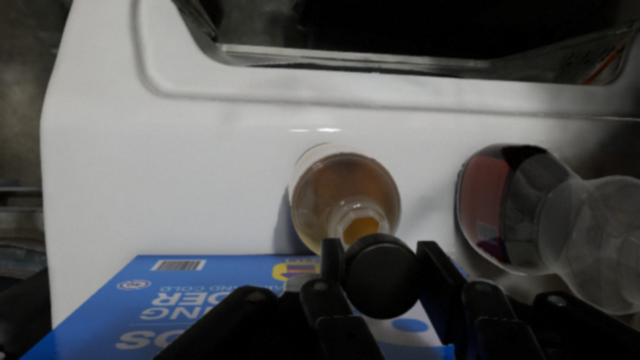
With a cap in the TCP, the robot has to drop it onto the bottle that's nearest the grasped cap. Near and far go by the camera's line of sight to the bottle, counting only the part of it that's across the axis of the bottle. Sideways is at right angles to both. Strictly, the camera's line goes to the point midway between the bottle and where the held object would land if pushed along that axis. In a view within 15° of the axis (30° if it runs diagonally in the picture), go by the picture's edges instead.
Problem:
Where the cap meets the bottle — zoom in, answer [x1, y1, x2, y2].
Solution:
[290, 180, 450, 340]
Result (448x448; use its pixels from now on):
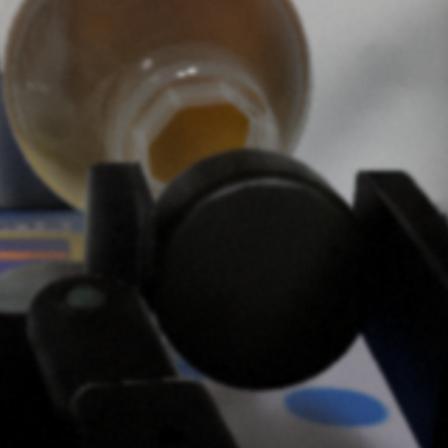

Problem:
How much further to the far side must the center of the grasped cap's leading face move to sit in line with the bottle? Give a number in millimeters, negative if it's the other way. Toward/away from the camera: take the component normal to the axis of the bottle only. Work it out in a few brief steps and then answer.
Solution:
Leading end at (247, 254), bottle at (211, 165)
Gap along the axis ≈ 32.1 mm
Pushed straight on, it lands at (208, 185)
Its miss has a component of 15.8 px to the far side
Scale that way ≈ 5.81 px/mm
Offset = 15.8 / 5.81 = 2.7 mm
Answer: -2.7

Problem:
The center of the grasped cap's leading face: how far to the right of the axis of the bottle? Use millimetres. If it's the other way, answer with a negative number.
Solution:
-2.1

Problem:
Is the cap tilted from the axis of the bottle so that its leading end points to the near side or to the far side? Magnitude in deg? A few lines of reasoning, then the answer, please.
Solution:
If it were straight, the cap would be seen about 23° from end-on
It's seen about 19° from end-on
Its tail end leans 23 - 19 = 4° to the near side, so its leading end points to the far side
Answer: 4° to the far side
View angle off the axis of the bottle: 19°
